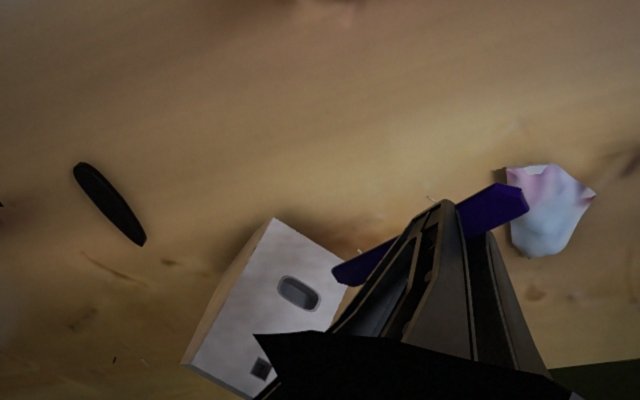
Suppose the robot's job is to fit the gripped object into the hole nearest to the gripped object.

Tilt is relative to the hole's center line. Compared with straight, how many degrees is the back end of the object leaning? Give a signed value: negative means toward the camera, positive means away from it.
+10°
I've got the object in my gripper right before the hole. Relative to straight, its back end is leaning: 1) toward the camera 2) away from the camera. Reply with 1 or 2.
2
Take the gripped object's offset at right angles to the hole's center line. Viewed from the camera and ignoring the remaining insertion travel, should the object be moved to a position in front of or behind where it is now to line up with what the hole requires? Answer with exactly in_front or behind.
in_front
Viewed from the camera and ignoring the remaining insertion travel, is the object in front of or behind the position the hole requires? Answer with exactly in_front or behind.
behind
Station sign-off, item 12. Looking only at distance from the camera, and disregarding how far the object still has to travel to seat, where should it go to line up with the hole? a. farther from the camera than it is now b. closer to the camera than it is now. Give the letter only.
b
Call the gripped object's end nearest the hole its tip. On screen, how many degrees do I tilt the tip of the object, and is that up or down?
3°, up
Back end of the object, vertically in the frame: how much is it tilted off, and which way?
3°, up
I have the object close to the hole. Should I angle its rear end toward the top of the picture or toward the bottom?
Bottom
